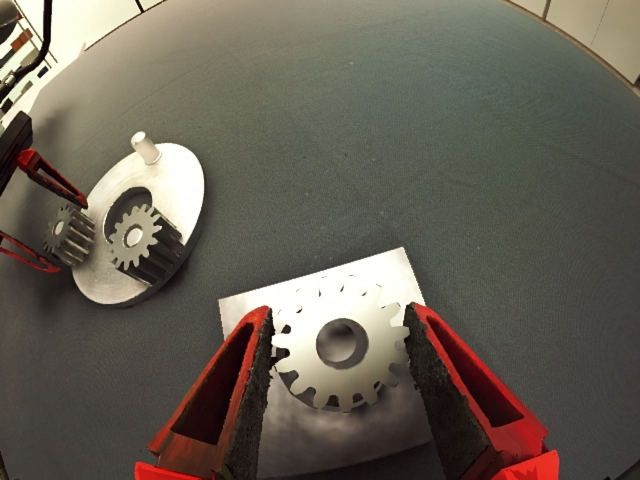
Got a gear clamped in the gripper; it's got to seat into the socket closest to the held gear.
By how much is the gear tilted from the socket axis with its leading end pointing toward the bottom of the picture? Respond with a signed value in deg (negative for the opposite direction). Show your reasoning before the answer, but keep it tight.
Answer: Leading end at [336, 342]
20 mm back along its center line: [341, 343]
If it were straight, that would be at [331, 336]
The difference has a component of 7.5 px toward the bottom of the picture
At about 3.14 px/mm, that's 7.5 / 3.14 = 2.4 mm
Its rear end leans asin(2.4 / 20) = 7° that way, so its leading end points toward the top of the picture
Answer: -7
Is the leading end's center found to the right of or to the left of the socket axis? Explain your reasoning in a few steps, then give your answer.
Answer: Leading end at [336, 342], socket at [332, 354]
Gap along the axis ≈ 5.9 mm
Pushed straight in, it lands at [337, 343]
Its miss has a component of 5.0 px to the right
Scale that way ≈ 2.52 px/mm
Offset = 5.0 / 2.52 = 2.0 mm
Answer: right
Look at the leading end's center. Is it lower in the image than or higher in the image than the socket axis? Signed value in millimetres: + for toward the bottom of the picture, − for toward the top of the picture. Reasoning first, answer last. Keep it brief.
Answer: Leading end at [336, 342], socket at [332, 354]
Gap along the axis ≈ 5.9 mm
Pushed straight in, it lands at [337, 343]
Its miss has a component of 11.1 px toward the top of the picture
Scale that way ≈ 2.47 px/mm
Offset = 11.1 / 2.47 = 4.5 mm
Answer: -4.5
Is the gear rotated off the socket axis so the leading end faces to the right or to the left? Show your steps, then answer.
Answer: Leading end at [336, 342]
20 mm back along its center line: [341, 343]
If it were straight, that would be at [331, 336]
The difference has a component of 9.1 px to the right
At about 3.2 px/mm, that's 9.1 / 3.2 = 2.8 mm
Its rear end leans asin(2.8 / 20) = 8° that way, so its leading end points to the left
Answer: left
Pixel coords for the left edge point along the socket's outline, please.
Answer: [275, 354]
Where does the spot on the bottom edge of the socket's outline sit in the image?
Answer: [332, 411]
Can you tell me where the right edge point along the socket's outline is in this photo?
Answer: [391, 352]
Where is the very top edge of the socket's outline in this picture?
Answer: [332, 298]
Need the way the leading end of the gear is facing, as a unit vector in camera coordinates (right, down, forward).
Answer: [-0.02, 0.31, 0.95]
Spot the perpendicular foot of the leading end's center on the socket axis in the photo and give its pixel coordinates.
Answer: [331, 353]
